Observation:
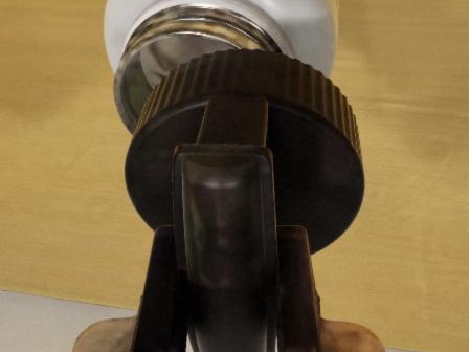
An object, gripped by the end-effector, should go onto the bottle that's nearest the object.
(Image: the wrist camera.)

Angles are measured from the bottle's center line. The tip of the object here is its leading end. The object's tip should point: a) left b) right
b
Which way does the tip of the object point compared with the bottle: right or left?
Left
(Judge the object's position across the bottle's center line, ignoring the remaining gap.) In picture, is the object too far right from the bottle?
Yes
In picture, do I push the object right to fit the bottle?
No
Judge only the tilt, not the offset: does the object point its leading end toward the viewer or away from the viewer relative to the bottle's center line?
away
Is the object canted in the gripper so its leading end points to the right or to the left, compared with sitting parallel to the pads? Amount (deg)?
4° right
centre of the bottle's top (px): (196, 108)
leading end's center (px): (247, 141)
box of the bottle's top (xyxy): [112, 31, 282, 172]
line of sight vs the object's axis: 40°
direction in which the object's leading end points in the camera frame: [0.10, -0.65, 0.76]
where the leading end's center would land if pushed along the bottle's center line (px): (253, 116)
